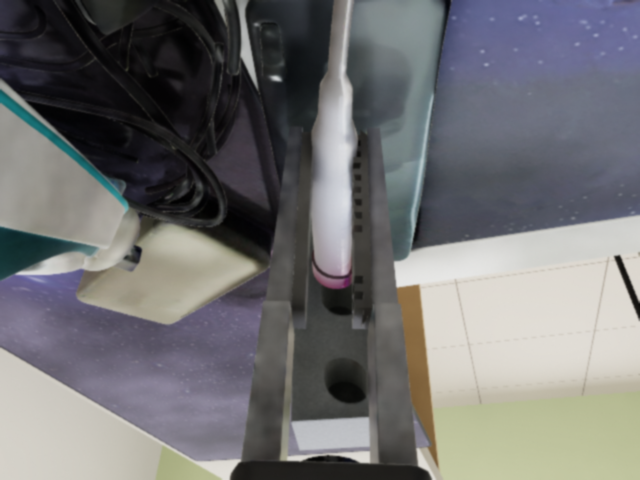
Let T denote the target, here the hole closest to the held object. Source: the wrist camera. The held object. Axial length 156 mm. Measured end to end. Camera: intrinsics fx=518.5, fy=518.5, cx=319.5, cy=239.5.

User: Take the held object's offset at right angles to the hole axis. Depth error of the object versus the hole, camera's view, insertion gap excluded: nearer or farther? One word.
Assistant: nearer
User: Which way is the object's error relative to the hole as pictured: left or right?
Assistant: Left
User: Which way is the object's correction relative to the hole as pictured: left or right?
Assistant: Right
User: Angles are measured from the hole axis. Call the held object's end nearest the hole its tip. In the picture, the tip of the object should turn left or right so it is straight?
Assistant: right
